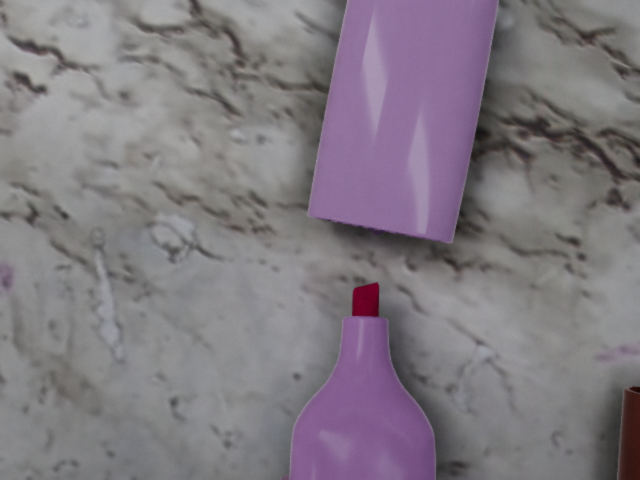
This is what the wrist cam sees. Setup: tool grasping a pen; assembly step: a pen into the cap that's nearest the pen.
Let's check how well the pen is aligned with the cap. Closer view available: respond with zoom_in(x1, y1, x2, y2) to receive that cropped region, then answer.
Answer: zoom_in(210, 140, 550, 480)
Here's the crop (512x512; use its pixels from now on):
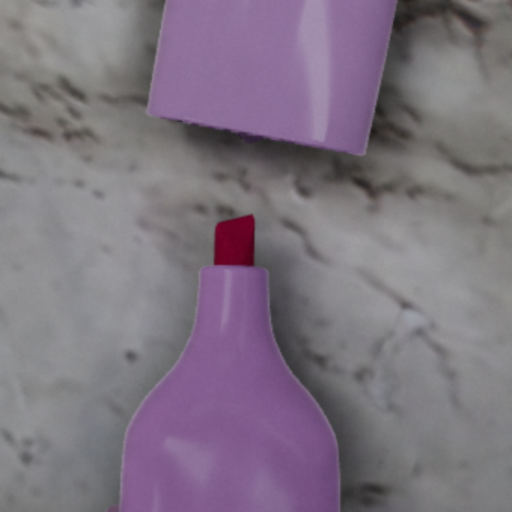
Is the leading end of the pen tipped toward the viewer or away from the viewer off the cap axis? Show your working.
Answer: If it were straight, the pen would be seen about 94° from end-on
It's seen about 82° from end-on
Its tail end leans 94 - 82 = 12° toward the viewer, so its leading end points away from the viewer
Answer: Away
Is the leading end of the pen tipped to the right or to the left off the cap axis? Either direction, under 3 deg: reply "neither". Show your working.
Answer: Leading end at (235, 213)
20 mm back along its center line: (231, 408)
If it were straight, that would be at (200, 398)
The difference has a component of 32.0 px to the right
At about 9.64 px/mm, that's 32.0 / 9.64 = 3.3 mm
Its tail end leans asin(3.3 / 20) = 9° that way, so its leading end points to the left
Answer: Left
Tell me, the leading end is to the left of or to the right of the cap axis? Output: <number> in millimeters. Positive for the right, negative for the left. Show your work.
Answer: Leading end at (235, 213), cap at (254, 135)
Gap along the axis ≈ 8.6 mm
Pushed straight in, it lands at (250, 134)
Its miss has a component of 4.6 px to the left
Scale that way ≈ 9.39 px/mm
Offset = 4.6 / 9.39 = 0.5 mm
Answer: -0.5
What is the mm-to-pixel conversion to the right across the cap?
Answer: 9.3
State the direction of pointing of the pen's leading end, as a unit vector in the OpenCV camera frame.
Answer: [0.03, -0.98, 0.20]
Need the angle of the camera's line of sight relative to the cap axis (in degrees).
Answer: 90
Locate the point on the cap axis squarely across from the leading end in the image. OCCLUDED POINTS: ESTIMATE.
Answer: (240, 213)
